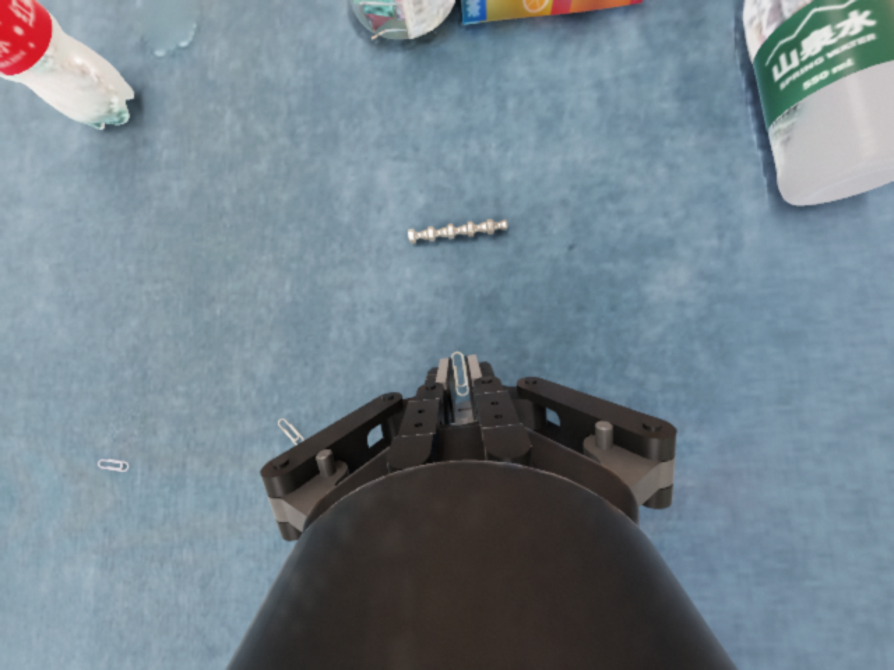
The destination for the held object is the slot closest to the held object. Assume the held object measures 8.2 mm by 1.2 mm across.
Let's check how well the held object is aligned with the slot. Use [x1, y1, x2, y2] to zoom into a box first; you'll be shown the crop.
[400, 310, 540, 450]
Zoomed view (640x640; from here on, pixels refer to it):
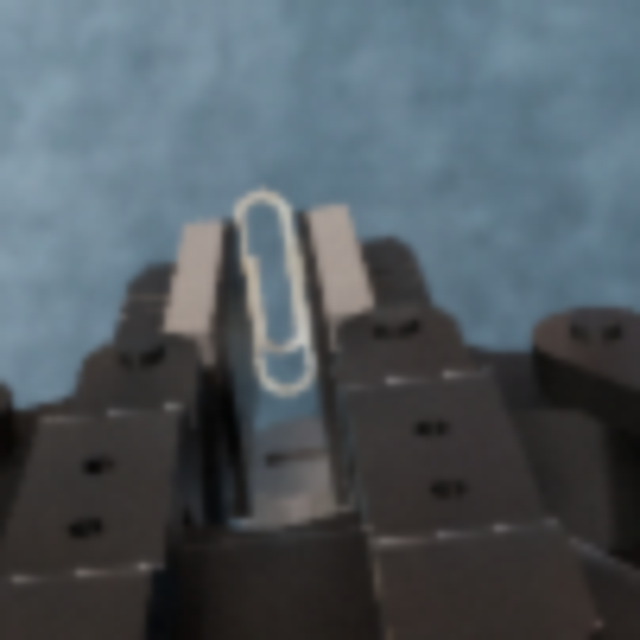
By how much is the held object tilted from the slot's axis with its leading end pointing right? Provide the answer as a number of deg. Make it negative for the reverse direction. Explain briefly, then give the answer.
Leading end at [289, 393]
20 mm back along its center line: [271, 253]
If it were straight, that would be at [266, 258]
The difference has a component of 6.0 px right
At about 7.77 px/mm, that's 6.0 / 7.77 = 0.8 mm
Its back end leans asin(0.8 / 20) = 2° that way, so its leading end points left
Answer: -2
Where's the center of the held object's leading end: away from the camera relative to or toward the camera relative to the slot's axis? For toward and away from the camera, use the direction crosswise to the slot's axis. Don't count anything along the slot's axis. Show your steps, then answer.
Leading end at [289, 393], slot at [299, 455]
Gap along the axis ≈ 8.1 mm
Pushed straight in, it lands at [298, 445]
Its miss has a component of 9.9 px away from the camera
Scale that way ≈ 4.27 px/mm
Offset = 9.9 / 4.27 = 2.3 mm
Answer: Away
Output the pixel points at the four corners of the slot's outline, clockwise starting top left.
[264, 455], [334, 445], [335, 455], [264, 465]
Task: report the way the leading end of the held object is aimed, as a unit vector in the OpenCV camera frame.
[0.13, 0.95, 0.28]
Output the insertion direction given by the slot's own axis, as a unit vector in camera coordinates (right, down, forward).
[0.17, 0.92, 0.34]
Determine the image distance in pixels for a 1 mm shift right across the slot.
7.5
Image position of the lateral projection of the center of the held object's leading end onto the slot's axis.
[290, 403]
